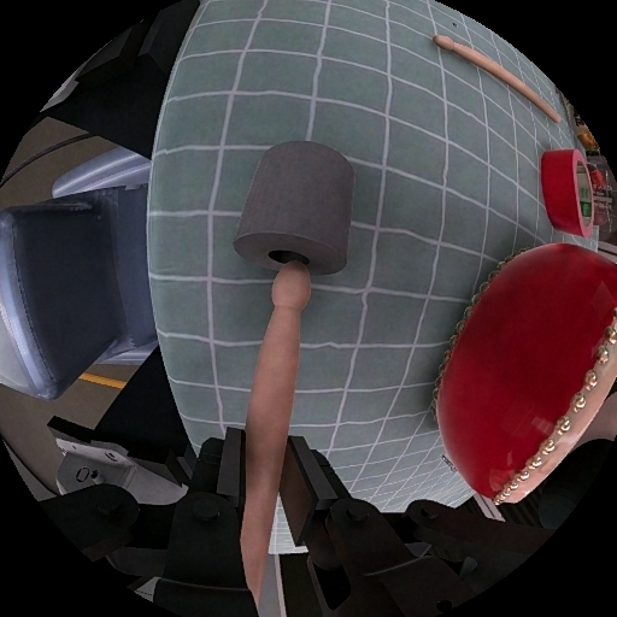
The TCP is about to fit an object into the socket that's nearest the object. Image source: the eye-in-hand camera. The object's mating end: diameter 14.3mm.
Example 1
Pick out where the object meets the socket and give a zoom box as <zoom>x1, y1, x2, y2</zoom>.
<zoom>180, 210, 370, 400</zoom>
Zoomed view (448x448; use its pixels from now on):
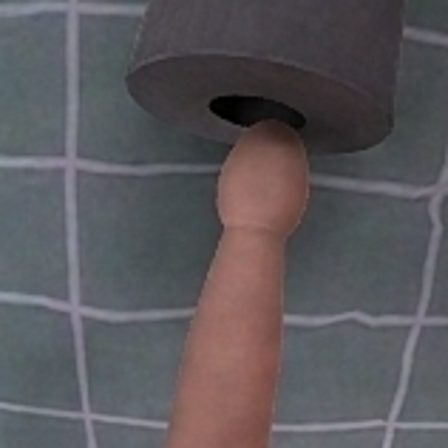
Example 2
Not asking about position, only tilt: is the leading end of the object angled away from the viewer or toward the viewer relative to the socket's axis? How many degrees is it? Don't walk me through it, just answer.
away, 7.7 degrees
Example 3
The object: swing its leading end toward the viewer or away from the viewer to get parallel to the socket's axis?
toward
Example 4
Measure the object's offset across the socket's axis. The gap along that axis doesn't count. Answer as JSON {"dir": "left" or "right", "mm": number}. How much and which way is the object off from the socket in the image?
{"dir": "right", "mm": 3.4}
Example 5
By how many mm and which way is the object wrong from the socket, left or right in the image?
3.4 mm right
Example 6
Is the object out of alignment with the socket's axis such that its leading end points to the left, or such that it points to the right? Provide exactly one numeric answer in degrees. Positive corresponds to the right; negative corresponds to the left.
+1.4
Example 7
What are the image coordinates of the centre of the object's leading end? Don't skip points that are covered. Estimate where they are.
(276, 125)
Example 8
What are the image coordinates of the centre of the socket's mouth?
(257, 114)
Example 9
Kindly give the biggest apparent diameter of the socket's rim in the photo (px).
100 px
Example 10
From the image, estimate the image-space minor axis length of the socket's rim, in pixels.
32 px
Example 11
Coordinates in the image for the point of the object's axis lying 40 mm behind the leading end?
(229, 371)
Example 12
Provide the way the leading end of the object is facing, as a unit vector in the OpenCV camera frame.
[0.16, -0.95, 0.26]
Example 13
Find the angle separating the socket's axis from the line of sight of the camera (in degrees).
71.2 degrees
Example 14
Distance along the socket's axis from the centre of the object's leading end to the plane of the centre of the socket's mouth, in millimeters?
1.2 mm
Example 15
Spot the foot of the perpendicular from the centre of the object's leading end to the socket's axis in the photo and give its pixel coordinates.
(255, 121)
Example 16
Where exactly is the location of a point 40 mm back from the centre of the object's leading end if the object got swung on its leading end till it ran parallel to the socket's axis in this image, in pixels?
(235, 369)
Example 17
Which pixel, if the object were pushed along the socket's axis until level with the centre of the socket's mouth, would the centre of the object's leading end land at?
(277, 118)
